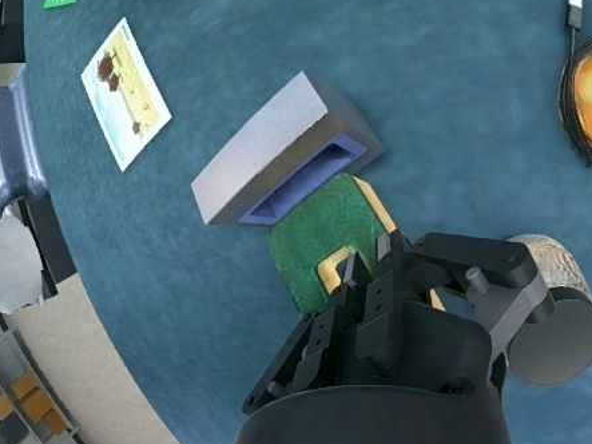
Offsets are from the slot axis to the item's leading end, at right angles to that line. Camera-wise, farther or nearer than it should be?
Farther
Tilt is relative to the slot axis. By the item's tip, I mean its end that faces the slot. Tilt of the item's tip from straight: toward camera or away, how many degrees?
Away, 3°
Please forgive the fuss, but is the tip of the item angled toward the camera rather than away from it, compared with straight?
No
